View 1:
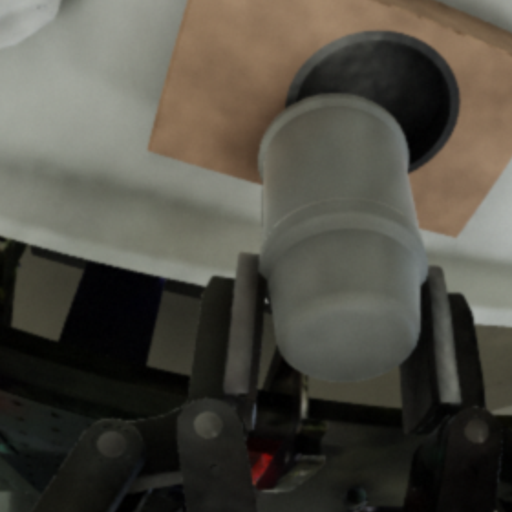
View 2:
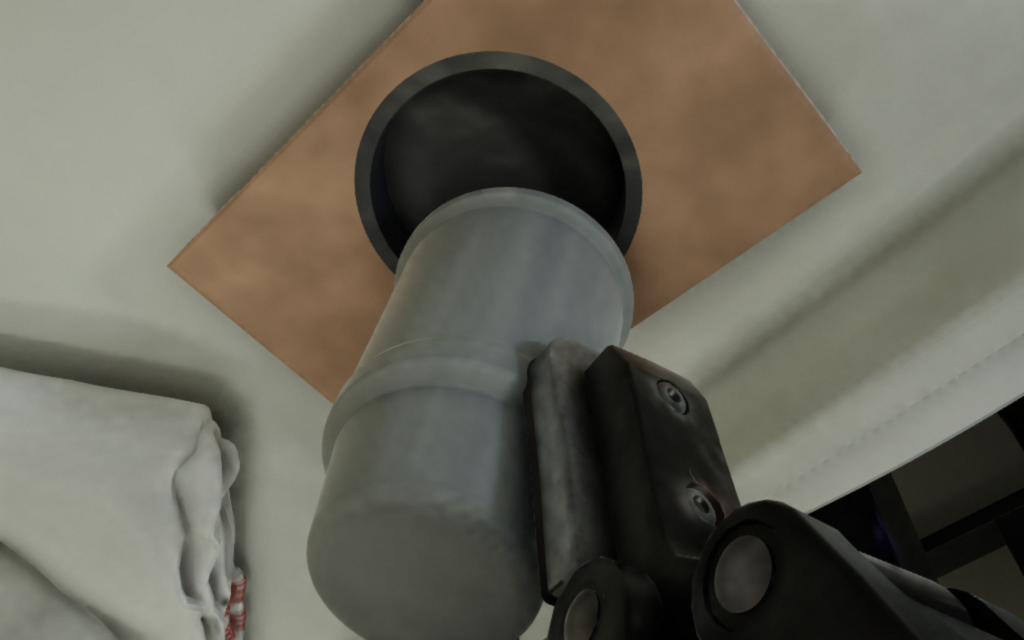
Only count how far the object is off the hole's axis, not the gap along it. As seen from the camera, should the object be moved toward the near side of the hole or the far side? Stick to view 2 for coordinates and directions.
near
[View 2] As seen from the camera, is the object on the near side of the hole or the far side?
far
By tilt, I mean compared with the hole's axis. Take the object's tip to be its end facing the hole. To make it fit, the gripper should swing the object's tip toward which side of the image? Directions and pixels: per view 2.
Left
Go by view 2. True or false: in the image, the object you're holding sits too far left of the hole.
False
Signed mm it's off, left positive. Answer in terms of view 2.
-7.3 mm
